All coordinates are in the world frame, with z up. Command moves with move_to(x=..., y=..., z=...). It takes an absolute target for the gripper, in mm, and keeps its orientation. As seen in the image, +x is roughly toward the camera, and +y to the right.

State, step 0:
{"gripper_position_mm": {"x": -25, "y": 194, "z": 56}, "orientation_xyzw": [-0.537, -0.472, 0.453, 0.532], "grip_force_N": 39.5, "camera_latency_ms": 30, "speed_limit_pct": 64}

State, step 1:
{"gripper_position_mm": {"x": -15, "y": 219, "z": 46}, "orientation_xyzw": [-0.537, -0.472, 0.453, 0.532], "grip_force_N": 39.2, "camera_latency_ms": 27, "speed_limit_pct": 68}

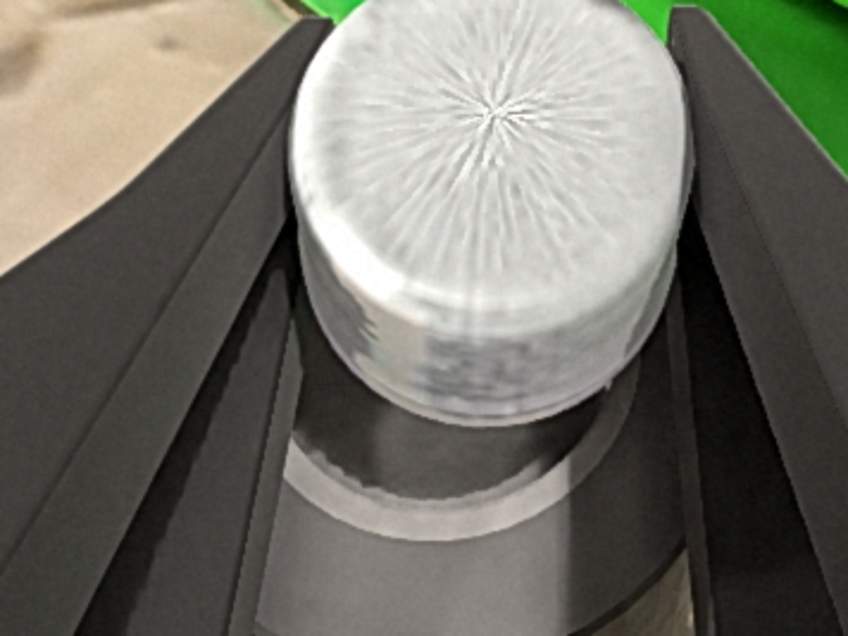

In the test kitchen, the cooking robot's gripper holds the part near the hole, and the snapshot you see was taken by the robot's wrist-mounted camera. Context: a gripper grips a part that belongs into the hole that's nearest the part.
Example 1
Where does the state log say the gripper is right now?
{"x": -15, "y": 219, "z": 46}
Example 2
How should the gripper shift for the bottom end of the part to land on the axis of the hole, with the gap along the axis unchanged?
move_to(x=-18, y=215, z=46)
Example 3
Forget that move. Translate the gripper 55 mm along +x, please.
move_to(x=40, y=219, z=46)
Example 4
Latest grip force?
39.2 N
